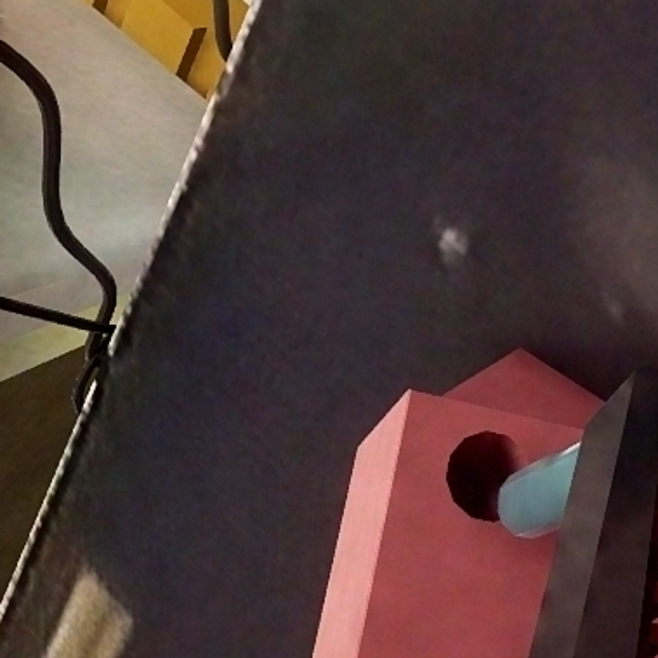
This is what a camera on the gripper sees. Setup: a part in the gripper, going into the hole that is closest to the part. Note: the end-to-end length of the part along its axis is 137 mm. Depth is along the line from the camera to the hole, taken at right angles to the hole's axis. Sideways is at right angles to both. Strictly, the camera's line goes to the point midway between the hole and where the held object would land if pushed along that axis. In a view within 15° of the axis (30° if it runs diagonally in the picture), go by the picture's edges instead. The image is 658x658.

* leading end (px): [525, 505]
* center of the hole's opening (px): [489, 475]
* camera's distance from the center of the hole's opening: 21.1 cm
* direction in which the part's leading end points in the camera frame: [-0.31, 0.35, 0.88]
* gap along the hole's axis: 0.007 m
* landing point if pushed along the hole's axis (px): [514, 511]

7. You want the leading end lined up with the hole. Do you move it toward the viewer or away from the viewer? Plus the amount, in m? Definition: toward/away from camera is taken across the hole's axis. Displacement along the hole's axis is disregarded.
toward, 0.001 m

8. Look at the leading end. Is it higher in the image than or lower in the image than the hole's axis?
lower

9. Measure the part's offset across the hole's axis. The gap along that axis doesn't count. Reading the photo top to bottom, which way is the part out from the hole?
Toward the bottom
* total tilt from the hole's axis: 1°
